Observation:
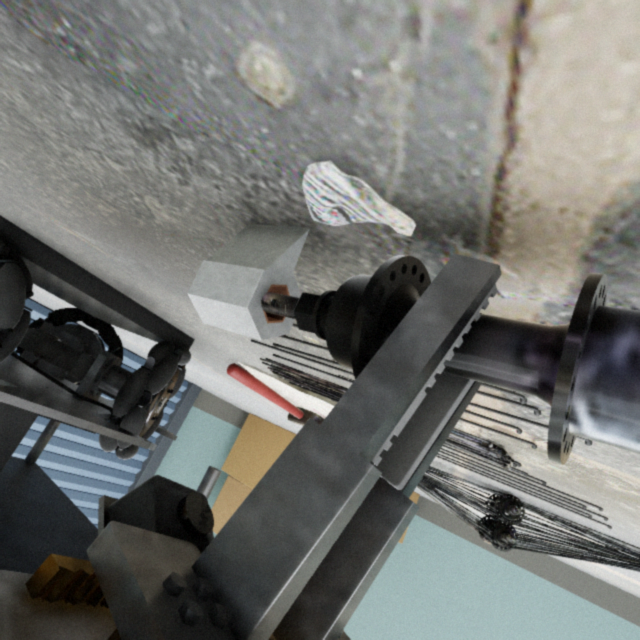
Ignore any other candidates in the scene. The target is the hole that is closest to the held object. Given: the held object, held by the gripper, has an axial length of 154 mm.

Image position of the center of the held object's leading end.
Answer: (267, 301)
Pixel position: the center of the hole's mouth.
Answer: (277, 303)
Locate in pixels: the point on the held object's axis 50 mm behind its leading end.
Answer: (385, 327)
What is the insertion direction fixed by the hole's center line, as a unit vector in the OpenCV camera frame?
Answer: [-0.78, -0.18, 0.60]
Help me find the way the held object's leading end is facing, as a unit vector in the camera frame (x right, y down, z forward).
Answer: [-0.77, -0.18, 0.61]
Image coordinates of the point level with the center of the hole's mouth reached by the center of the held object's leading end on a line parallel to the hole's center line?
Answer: (264, 301)
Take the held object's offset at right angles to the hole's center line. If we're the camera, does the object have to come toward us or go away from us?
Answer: away from us
